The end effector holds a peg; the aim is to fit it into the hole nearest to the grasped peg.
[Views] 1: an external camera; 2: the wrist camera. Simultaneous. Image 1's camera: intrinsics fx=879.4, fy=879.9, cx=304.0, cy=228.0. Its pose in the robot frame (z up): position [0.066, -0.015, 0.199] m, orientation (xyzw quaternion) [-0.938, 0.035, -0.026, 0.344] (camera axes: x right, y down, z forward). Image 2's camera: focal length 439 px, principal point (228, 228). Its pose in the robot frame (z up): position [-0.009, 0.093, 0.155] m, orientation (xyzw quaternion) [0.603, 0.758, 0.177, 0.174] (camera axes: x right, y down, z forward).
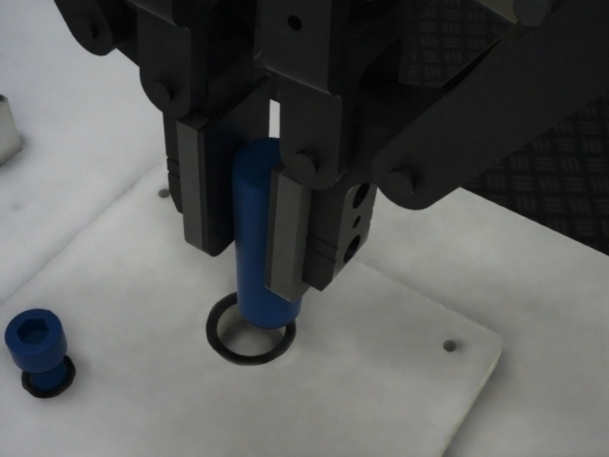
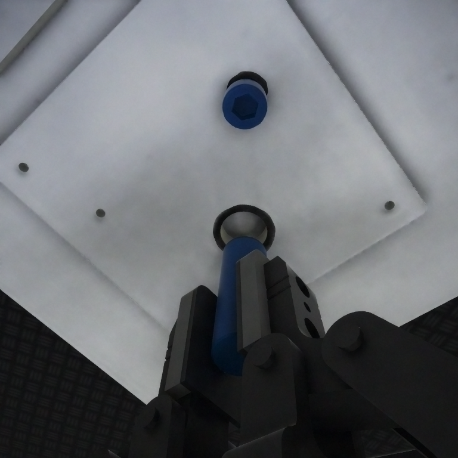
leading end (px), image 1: (269, 303)
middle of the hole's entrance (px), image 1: (251, 326)
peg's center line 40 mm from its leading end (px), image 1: (269, 192)
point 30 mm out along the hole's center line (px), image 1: (248, 250)
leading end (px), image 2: (244, 254)
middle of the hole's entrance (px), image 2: (243, 232)
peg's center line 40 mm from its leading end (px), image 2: (241, 332)
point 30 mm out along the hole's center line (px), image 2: (241, 280)
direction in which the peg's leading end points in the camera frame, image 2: [0.05, -0.48, 0.87]
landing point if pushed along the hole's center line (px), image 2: (245, 244)
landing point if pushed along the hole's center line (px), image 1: (269, 320)

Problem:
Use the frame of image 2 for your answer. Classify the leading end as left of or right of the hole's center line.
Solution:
right

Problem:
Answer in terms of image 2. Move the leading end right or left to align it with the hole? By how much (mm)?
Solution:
left, 1 mm

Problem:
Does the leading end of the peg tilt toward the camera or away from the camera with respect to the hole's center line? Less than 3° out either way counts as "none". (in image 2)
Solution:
none

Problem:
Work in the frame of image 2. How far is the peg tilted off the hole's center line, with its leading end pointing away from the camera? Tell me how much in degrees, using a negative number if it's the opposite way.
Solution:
0

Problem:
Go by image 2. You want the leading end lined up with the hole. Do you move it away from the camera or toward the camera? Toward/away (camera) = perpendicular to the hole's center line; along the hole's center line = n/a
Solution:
toward
